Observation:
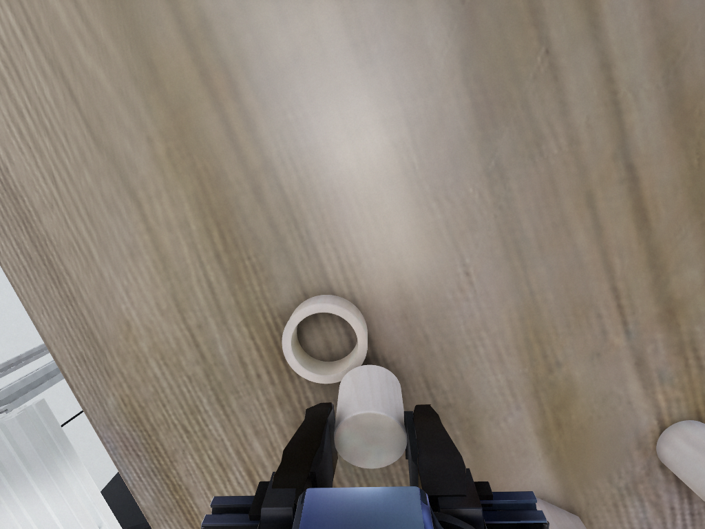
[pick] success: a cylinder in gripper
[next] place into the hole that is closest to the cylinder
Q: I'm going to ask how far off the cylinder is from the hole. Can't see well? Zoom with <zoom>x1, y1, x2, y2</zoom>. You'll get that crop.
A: <zoom>250, 230, 490, 470</zoom>
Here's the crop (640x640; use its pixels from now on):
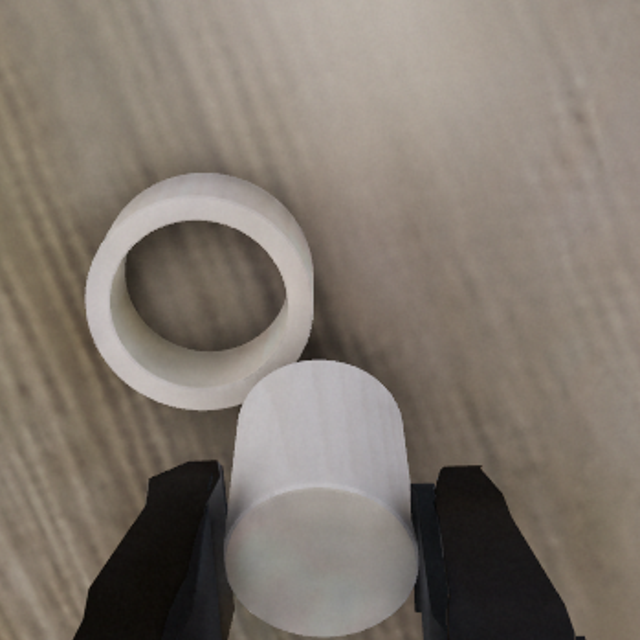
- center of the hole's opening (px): (198, 306)
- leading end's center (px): (319, 429)
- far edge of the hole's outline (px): (190, 389)
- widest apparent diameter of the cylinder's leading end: 165 px
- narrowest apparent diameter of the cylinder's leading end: 136 px
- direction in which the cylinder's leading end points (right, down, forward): [0.04, -0.33, 0.94]
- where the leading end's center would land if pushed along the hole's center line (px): (319, 411)
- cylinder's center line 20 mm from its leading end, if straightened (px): (321, 499)
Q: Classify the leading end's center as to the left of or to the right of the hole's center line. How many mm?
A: 24 mm right
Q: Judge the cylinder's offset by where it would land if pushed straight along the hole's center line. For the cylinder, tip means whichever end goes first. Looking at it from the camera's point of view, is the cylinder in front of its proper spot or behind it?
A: behind
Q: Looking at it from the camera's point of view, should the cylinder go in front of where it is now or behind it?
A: front
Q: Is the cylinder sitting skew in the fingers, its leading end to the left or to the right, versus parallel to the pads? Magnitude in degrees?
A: 0°
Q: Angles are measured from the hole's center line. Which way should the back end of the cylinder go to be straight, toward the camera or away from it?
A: Toward the camera, by 8°.
